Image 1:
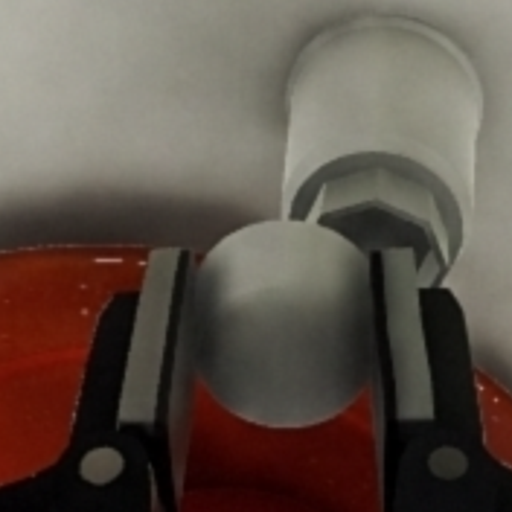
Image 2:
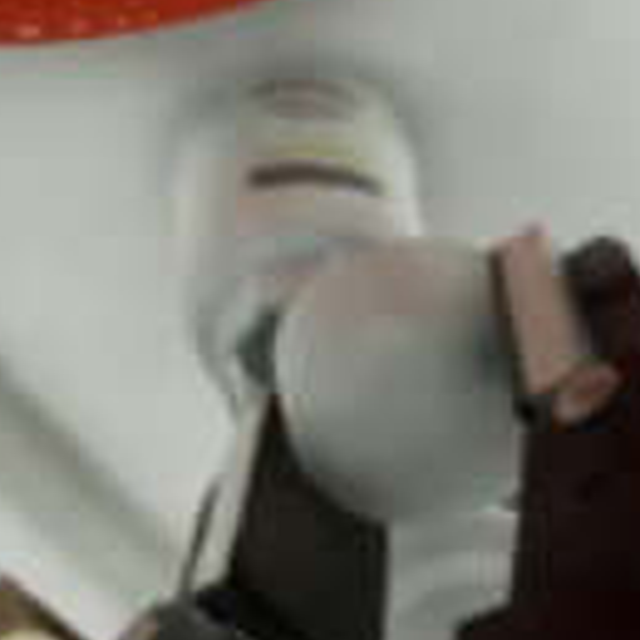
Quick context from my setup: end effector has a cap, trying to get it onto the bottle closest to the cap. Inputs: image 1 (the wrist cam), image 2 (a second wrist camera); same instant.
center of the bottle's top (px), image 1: [372, 264]
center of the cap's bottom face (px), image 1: [286, 304]
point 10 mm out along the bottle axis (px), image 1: [370, 298]
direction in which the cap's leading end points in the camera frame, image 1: [0.04, -0.35, 0.93]
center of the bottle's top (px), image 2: [318, 377]
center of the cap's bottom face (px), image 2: [413, 356]
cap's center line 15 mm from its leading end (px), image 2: [428, 440]
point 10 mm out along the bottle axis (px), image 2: [324, 422]
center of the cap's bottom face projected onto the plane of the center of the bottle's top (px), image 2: [400, 310]
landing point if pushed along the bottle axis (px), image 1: [293, 267]
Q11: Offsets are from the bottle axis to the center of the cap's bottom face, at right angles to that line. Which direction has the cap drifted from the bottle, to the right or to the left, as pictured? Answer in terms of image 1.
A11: It has drifted to the left.
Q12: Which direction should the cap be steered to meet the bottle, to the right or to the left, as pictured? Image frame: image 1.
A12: It should be steered to the right.
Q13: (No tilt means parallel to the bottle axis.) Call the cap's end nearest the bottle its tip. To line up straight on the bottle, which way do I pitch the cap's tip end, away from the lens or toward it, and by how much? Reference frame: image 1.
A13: Toward the lens, 3°
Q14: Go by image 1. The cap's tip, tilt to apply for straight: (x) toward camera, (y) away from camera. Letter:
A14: x
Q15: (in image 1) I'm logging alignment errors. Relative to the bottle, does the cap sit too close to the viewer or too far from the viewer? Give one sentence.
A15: It sits too far from the viewer.
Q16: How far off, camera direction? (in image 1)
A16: 2.9 mm too far from the camera.
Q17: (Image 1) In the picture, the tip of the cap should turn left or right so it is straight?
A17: right
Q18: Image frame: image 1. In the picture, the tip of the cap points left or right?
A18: left
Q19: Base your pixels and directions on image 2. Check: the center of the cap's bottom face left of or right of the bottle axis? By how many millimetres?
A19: right, 11.9 mm
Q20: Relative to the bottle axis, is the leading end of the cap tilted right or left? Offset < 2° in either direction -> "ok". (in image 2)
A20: right
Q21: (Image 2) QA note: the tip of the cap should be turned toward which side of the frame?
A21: Left
